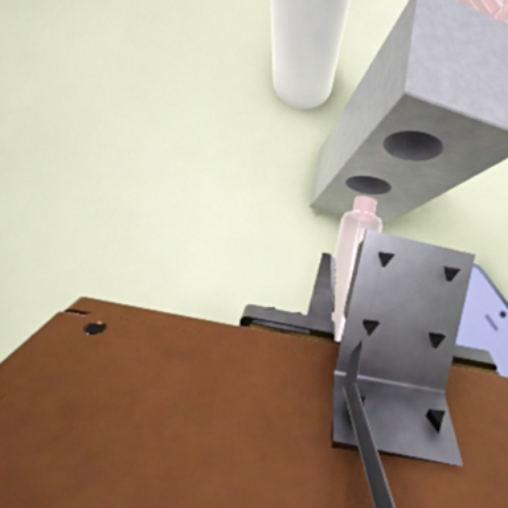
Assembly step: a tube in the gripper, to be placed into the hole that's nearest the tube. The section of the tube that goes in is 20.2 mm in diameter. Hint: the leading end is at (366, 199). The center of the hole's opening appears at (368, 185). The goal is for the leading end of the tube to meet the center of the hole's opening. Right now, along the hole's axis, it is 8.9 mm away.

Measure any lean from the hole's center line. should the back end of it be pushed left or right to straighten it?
right
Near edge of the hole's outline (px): (369, 176)
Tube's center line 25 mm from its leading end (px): (357, 248)
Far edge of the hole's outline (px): (367, 194)
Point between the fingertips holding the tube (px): (351, 274)
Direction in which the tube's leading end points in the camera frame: [0.19, -0.96, 0.21]
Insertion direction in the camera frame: [0.15, -0.96, 0.24]
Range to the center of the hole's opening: 19.7 cm
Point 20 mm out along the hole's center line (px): (362, 222)
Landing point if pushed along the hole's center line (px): (368, 183)
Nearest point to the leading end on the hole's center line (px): (365, 201)
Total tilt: 2 degrees
